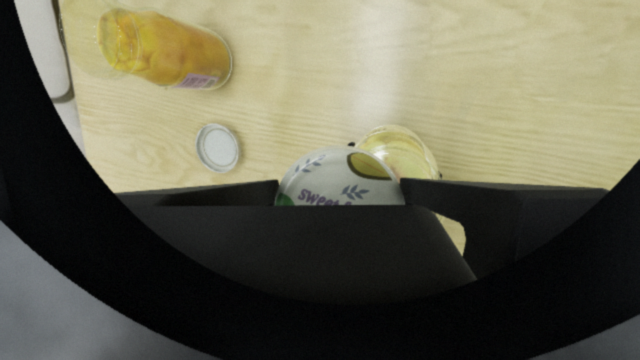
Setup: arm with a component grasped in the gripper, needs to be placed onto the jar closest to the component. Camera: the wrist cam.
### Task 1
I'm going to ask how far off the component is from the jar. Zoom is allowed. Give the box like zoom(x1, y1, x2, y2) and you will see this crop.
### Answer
zoom(190, 0, 550, 360)
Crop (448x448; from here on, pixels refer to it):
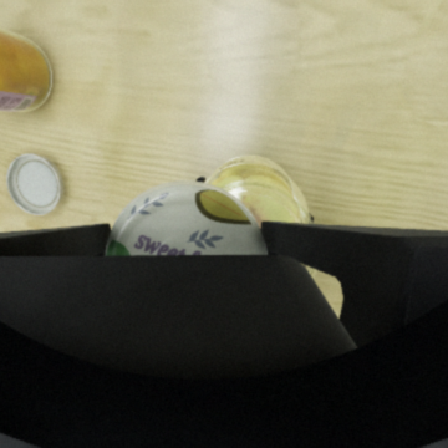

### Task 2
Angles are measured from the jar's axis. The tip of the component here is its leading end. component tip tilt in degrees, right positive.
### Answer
-10

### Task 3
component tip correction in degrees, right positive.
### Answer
10

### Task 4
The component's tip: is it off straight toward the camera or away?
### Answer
Away, by 3°.

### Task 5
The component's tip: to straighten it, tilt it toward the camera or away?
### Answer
Toward, by 3°.
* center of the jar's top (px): (244, 256)
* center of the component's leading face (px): (184, 257)
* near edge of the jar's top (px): (265, 190)
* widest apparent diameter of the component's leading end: 156 px
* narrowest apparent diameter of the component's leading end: 144 px
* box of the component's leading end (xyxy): [108, 180, 264, 325]
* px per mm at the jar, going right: 2.7
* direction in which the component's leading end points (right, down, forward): [0.09, -0.28, 0.96]
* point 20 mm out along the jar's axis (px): (243, 279)
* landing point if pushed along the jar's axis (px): (188, 250)
